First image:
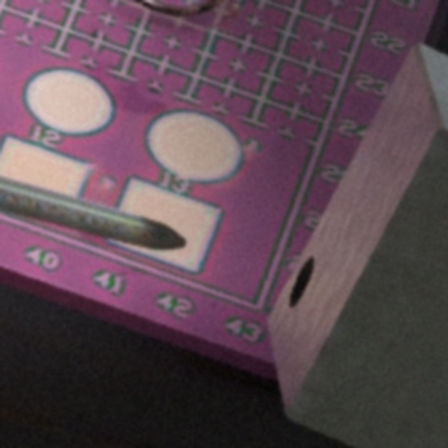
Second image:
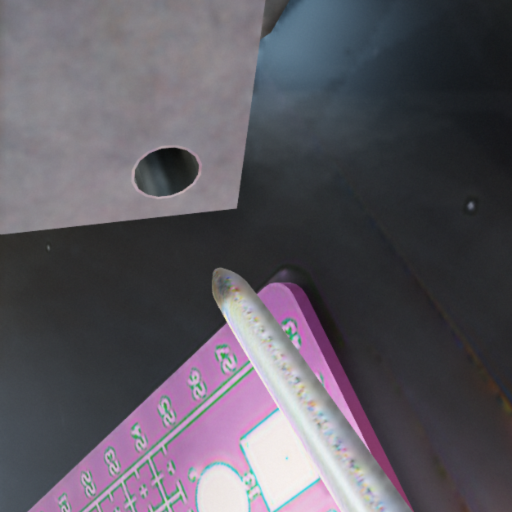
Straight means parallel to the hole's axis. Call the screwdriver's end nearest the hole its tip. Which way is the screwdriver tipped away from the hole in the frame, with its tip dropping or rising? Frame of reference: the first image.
rising
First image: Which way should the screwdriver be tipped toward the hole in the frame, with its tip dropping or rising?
dropping
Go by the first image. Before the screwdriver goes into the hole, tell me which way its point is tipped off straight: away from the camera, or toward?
Away
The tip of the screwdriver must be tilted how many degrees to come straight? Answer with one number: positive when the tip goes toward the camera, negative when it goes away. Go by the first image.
+17°
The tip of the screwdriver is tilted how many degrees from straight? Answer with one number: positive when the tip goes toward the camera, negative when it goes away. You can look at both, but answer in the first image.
-17°
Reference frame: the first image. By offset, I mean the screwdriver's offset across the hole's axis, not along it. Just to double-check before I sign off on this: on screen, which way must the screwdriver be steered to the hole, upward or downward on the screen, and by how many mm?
Upward, 1.6 mm
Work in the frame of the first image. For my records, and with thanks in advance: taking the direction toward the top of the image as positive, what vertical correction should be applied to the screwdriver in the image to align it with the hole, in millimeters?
+1.6 mm
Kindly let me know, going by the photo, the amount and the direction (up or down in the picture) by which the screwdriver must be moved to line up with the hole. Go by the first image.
Up, 1.6 mm
